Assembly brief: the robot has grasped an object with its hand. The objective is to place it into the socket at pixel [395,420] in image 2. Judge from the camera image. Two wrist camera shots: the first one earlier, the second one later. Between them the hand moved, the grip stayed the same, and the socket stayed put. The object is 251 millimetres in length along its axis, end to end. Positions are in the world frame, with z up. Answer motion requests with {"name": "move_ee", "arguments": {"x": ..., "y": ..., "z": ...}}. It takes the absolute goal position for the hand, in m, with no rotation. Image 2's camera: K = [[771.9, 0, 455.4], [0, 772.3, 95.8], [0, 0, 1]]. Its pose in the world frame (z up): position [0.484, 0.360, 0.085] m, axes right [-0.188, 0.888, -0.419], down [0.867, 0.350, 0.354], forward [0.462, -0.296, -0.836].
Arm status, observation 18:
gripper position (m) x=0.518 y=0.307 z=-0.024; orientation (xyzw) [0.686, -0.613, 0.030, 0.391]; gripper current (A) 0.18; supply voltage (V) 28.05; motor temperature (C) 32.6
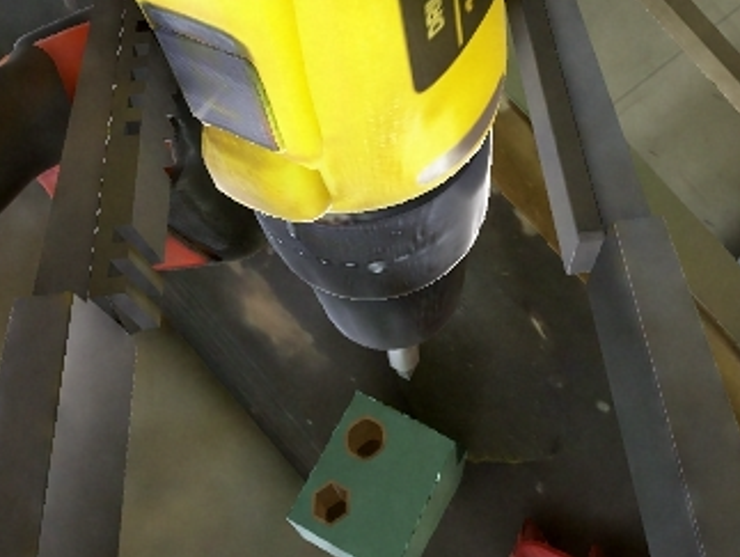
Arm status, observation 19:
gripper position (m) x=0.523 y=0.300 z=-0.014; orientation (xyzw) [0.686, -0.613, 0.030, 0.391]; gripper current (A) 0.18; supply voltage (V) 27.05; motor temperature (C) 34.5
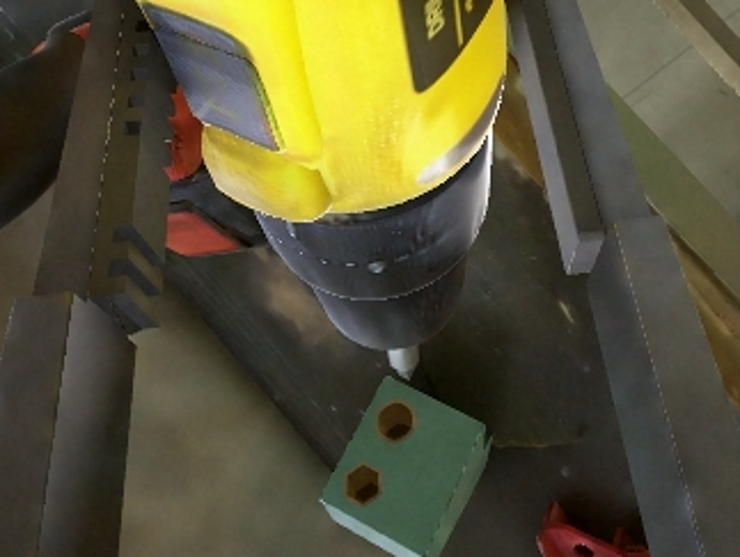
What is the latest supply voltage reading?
27.05 V
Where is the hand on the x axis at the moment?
0.523 m
